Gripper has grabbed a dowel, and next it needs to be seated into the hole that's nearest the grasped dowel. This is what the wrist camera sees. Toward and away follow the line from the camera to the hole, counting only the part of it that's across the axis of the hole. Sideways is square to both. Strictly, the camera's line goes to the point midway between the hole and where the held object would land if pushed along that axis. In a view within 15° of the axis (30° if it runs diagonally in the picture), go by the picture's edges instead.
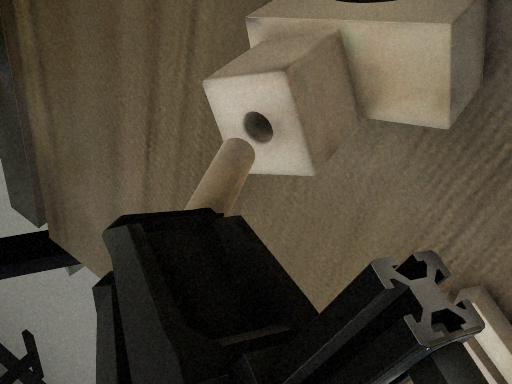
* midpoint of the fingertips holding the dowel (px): (155, 240)
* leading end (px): (238, 152)

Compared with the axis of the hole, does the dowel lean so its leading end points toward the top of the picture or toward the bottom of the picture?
up

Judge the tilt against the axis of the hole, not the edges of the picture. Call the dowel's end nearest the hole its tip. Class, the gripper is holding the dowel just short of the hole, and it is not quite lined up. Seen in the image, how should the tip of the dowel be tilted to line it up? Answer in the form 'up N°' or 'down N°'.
down 13°
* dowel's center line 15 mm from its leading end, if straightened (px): (201, 183)

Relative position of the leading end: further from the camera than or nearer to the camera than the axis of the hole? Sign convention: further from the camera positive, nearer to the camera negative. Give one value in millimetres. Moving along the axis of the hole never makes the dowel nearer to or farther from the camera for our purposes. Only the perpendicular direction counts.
0
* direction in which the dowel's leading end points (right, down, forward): [0.25, -0.59, 0.77]
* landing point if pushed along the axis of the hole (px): (261, 132)

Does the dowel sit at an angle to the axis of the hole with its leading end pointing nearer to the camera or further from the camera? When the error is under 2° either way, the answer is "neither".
further

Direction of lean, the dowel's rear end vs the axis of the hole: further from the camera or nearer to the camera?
nearer
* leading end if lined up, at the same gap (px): (234, 147)
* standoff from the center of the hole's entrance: 11 mm
